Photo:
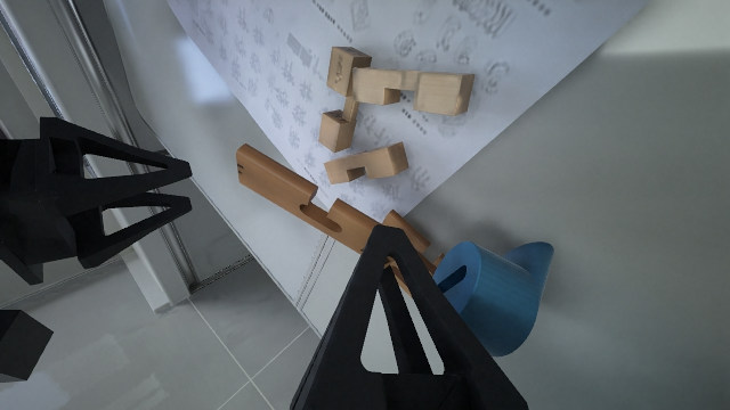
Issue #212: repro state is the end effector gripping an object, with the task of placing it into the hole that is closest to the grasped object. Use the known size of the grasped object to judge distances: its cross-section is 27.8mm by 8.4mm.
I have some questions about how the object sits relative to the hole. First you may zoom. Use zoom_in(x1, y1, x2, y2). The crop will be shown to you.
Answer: zoom_in(240, 50, 580, 390)
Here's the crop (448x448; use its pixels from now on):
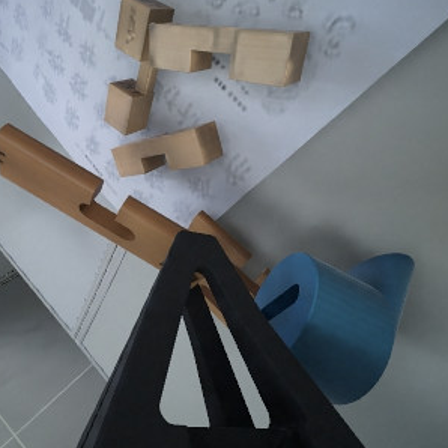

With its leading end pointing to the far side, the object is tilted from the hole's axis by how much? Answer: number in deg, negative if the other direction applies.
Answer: -1

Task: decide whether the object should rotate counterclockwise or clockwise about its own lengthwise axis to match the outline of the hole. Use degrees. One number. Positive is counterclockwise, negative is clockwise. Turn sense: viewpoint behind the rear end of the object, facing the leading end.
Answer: 8

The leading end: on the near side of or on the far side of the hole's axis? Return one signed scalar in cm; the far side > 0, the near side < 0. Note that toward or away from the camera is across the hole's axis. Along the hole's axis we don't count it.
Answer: 0.0

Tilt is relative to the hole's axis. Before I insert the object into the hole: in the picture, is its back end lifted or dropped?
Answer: Lifted

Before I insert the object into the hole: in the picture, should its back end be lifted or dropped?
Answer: Dropped

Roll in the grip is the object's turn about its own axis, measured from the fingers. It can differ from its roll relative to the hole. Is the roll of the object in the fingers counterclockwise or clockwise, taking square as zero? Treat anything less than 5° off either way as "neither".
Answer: neither
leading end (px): [205, 270]
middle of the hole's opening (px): [276, 306]
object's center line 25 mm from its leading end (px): [151, 238]
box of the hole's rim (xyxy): [257, 283, 299, 326]
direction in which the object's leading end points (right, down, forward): [0.86, 0.51, 0.01]
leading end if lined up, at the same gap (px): [206, 270]
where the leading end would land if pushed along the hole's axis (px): [276, 306]
